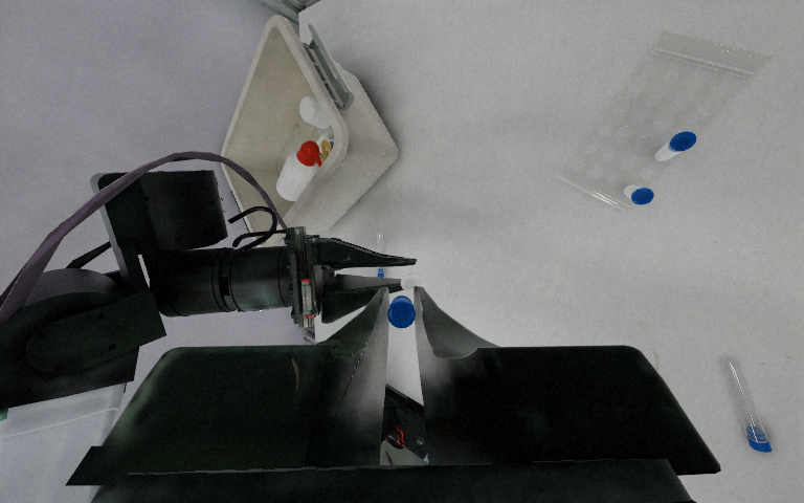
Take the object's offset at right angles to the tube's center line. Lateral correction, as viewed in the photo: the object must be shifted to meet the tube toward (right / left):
Right
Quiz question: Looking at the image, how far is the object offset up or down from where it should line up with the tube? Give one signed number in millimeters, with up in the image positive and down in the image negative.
-5.4 mm
